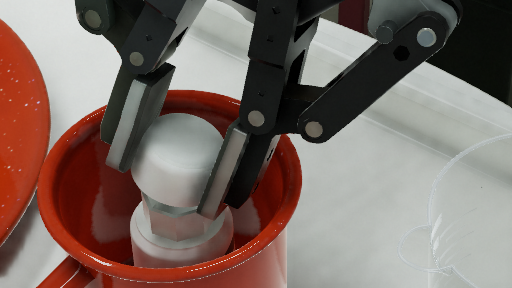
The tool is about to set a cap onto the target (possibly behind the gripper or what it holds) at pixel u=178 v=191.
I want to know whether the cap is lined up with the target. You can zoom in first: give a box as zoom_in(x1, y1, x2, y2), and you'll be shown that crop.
zoom_in(110, 120, 250, 260)
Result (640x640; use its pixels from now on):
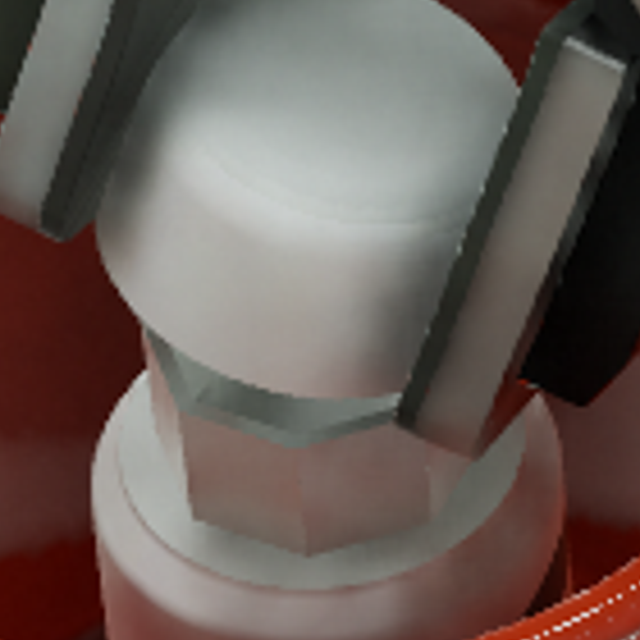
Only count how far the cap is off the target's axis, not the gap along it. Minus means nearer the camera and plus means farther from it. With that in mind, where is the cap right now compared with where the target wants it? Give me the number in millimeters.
-1.6 mm
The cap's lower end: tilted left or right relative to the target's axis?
left
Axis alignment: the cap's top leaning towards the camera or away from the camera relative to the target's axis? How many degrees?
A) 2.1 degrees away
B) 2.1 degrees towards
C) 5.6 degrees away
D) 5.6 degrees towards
B
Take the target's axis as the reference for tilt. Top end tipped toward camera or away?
toward
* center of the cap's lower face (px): (303,241)
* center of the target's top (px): (313,325)
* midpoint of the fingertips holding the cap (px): (263,293)
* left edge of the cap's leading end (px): (94,223)
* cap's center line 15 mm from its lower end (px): (343,103)
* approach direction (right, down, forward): [0.03, 0.72, 0.69]
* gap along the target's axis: 10.8 mm
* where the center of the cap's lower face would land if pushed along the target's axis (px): (313,339)
